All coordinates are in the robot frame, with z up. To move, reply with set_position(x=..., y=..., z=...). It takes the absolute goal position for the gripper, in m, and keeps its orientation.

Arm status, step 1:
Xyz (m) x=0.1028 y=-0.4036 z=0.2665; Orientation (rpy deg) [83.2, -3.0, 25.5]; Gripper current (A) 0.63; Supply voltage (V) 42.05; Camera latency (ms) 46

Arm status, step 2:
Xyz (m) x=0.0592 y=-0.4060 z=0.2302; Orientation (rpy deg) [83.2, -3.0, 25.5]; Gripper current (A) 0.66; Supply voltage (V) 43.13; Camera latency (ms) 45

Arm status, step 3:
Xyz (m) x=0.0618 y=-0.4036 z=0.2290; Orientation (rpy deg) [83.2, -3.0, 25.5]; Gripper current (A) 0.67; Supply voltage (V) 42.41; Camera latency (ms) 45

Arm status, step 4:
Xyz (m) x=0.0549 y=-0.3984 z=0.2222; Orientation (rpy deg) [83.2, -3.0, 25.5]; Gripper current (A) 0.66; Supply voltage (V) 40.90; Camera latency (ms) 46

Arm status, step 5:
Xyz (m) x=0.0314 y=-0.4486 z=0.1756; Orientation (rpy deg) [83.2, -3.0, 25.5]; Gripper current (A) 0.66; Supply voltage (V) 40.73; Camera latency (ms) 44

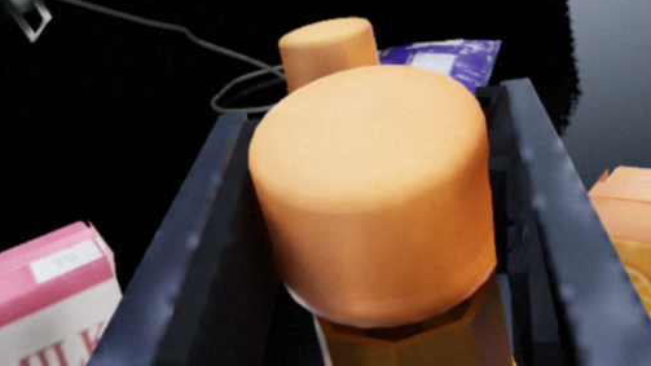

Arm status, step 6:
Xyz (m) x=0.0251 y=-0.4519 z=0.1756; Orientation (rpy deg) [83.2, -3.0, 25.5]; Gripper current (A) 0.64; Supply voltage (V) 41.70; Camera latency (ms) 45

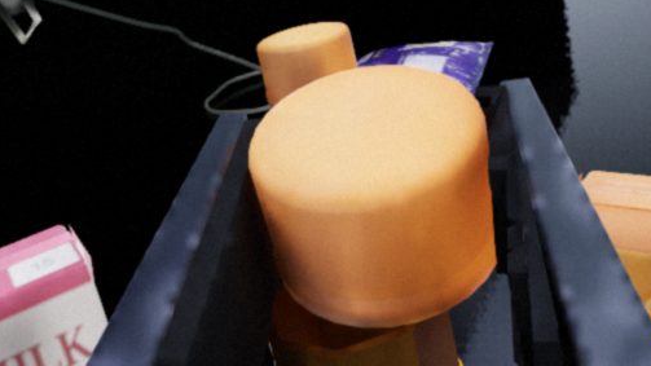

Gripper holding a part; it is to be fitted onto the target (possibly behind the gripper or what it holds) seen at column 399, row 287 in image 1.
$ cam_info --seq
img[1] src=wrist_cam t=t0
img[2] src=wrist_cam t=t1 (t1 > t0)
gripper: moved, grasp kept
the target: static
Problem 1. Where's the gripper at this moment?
x=0.0251 y=-0.4519 z=0.1756

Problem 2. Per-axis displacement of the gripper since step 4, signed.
x=-0.0298 y=-0.0535 z=-0.0466

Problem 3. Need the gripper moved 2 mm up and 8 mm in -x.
set_position(x=0.0171, y=-0.4519, z=0.1776)
